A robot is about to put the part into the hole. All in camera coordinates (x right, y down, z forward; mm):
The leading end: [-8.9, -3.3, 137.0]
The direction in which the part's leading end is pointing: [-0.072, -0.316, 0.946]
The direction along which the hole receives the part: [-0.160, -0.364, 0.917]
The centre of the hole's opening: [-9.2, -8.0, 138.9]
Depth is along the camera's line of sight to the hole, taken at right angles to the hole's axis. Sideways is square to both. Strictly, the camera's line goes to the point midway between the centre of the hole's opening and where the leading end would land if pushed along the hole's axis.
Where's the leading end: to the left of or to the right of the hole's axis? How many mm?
Left, 1 mm

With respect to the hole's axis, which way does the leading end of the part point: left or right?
Right

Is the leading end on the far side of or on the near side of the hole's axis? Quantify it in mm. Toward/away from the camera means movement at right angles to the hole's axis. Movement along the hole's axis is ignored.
Far side, 4 mm
